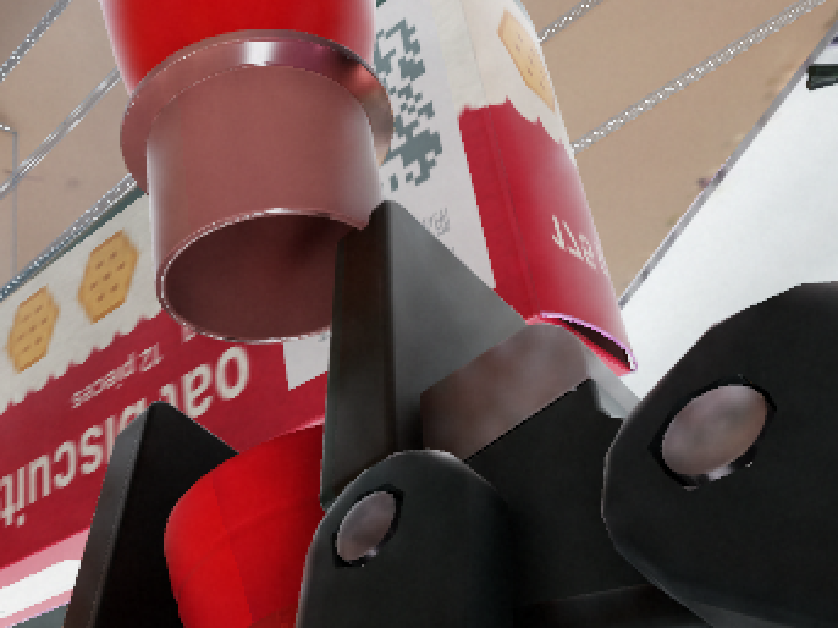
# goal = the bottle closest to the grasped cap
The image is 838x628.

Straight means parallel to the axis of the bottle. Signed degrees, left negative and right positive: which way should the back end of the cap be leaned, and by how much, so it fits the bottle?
-9.5°
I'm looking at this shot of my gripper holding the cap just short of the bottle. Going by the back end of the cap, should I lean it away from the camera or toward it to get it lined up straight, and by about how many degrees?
Away from the camera, 7.1°
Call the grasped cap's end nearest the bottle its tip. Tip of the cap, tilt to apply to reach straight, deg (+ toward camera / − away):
7.1°
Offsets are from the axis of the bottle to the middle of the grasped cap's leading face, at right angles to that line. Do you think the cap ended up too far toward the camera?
No
